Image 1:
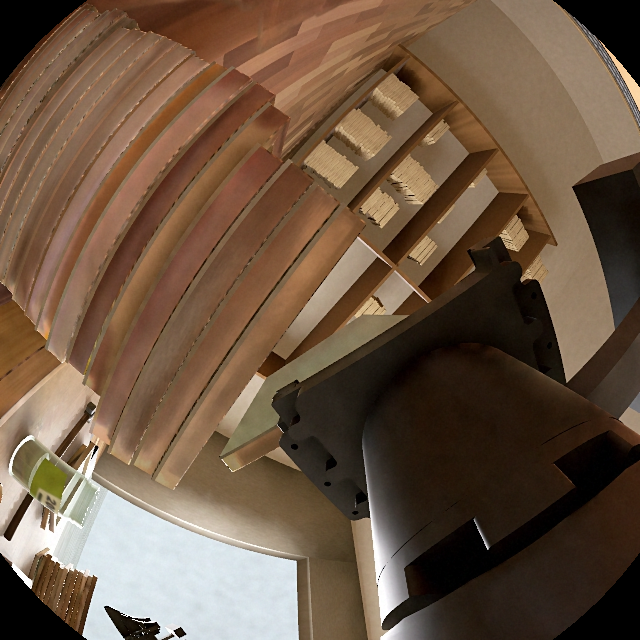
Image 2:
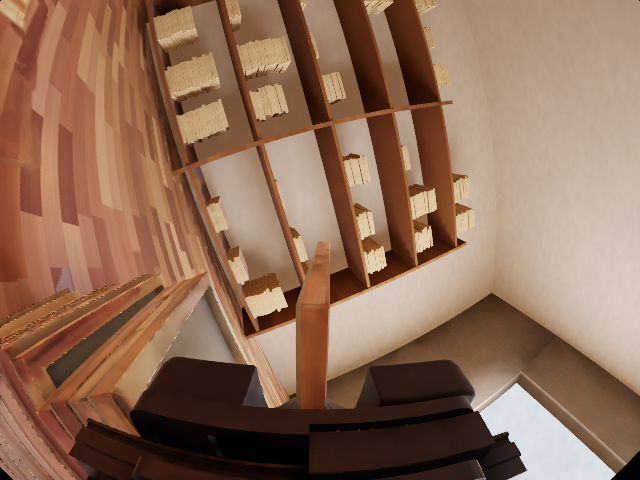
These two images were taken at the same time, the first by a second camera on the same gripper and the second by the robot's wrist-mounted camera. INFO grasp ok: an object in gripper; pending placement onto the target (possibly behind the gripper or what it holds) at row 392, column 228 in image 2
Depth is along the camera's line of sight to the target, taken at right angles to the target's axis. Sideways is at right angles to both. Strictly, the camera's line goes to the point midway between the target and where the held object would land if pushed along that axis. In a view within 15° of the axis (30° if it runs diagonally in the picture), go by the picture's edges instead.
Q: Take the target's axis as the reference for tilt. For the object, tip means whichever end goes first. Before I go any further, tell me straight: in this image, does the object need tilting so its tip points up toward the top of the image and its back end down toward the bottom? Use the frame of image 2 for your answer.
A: No
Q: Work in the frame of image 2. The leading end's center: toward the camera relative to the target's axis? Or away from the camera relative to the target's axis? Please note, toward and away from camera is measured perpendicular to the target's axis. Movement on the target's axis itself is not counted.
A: away
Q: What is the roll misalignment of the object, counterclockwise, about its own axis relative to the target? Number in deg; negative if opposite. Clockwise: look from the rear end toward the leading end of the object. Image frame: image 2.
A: -1
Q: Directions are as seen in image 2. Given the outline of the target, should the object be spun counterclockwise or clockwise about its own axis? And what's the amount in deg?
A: counterclockwise, 1°
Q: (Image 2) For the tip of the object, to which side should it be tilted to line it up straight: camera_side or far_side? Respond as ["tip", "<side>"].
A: ["tip", "camera_side"]
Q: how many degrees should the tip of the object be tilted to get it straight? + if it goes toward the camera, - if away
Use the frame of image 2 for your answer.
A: +3°
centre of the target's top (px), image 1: [253, 322]
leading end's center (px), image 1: [317, 360]
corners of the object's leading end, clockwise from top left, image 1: [266, 377], [362, 314], [437, 315], [218, 457]
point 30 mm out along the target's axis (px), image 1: [283, 342]
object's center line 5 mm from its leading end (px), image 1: [320, 364]
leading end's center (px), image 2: [310, 348]
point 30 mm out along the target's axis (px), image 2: [263, 381]
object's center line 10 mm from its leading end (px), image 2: [322, 348]
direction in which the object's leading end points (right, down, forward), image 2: [-1.00, -0.03, 0.03]
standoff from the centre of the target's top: 74.7 mm
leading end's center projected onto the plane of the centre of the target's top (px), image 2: [231, 376]
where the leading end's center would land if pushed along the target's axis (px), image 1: [253, 316]
